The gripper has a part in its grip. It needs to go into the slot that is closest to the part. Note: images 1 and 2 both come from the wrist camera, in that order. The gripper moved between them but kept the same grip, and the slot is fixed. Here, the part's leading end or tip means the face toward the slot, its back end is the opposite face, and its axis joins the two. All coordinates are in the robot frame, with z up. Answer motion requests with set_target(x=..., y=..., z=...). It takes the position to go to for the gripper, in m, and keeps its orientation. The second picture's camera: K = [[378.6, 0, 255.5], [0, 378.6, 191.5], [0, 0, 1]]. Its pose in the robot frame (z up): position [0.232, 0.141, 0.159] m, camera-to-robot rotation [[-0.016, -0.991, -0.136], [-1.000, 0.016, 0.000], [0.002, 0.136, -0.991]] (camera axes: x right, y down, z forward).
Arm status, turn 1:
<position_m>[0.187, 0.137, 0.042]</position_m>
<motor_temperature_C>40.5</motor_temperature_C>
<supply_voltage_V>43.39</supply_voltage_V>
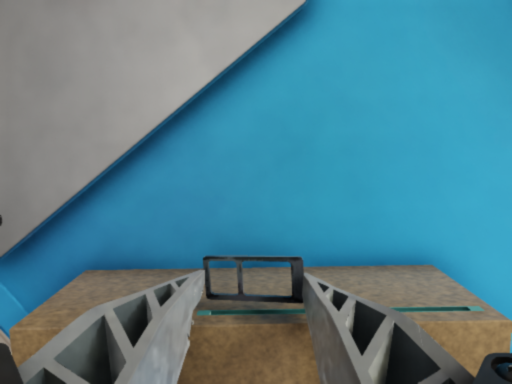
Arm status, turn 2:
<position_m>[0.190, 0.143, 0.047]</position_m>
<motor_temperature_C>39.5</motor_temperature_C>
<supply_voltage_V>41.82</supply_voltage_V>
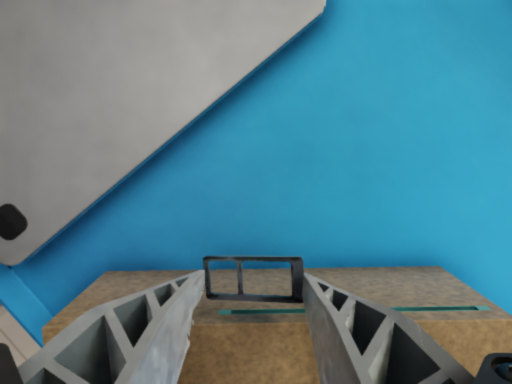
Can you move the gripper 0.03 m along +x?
set_target(x=0.220, y=0.143, z=0.047)
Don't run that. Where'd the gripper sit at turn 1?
[0.187, 0.137, 0.042]
